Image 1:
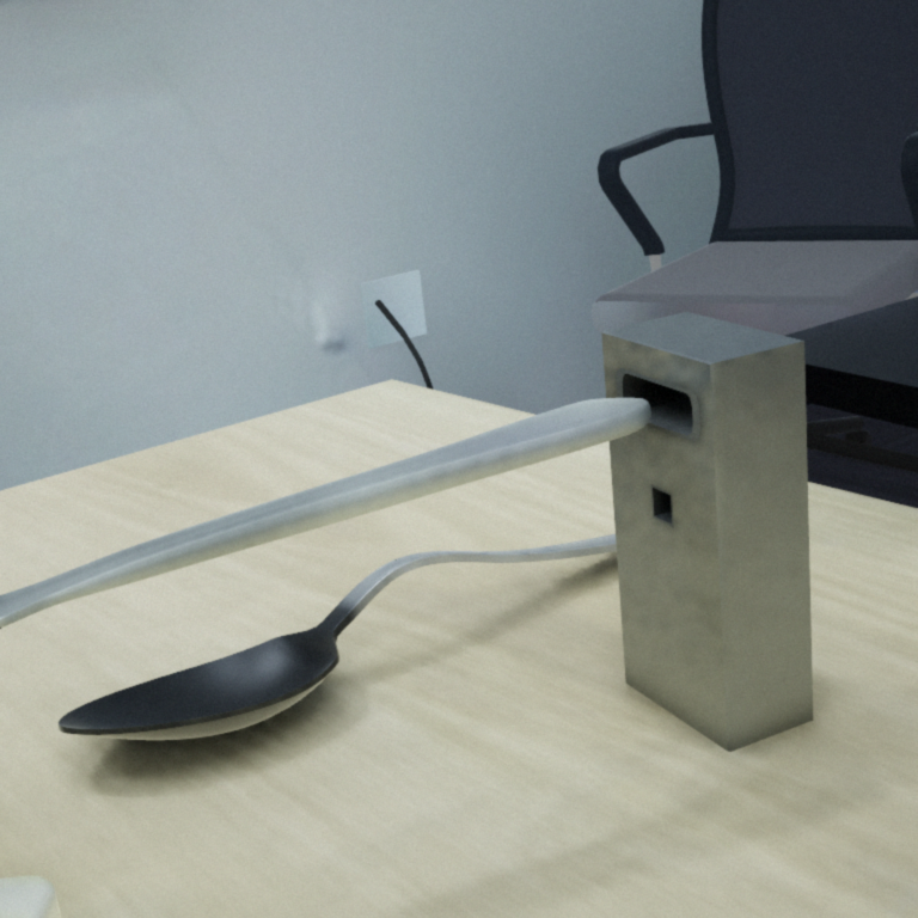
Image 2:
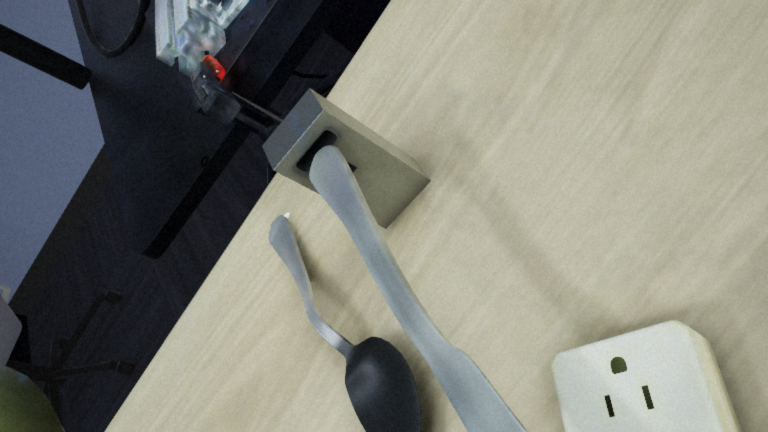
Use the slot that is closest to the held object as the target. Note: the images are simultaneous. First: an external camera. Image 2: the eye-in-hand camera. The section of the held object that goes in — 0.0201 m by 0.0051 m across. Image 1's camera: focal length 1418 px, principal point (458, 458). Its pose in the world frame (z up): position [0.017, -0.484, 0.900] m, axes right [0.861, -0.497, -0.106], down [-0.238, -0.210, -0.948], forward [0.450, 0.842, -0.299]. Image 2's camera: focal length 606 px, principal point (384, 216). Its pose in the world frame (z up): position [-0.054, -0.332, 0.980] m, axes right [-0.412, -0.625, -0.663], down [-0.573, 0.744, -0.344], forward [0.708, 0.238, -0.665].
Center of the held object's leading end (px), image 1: (643, 405)
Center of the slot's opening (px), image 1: (656, 404)
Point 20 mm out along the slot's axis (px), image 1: (569, 426)
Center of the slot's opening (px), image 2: (316, 151)
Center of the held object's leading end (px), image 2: (318, 154)
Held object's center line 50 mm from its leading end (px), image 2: (359, 223)
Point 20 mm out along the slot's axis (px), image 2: (330, 175)
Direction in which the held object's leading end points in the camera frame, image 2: [-0.41, -0.63, 0.66]
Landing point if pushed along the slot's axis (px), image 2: (316, 150)
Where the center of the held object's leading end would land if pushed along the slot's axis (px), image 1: (657, 402)

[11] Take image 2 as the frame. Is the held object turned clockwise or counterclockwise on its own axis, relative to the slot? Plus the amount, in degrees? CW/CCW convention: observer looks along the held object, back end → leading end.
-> Counterclockwise, 7°

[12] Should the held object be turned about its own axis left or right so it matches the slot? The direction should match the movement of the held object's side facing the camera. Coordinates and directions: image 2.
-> Right

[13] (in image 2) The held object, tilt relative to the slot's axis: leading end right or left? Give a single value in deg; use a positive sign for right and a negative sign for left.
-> -1

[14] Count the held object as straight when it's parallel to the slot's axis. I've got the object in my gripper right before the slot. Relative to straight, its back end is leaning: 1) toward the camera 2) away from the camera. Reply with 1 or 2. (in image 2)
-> 2

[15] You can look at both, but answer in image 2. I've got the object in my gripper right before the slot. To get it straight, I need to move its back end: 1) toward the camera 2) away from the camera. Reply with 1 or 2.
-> 1

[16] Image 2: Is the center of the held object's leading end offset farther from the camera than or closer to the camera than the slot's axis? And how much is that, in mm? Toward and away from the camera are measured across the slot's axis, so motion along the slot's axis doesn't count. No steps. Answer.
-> Closer, 0.6 mm

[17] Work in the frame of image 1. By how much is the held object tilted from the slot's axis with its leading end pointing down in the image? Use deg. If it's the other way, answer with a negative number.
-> -3
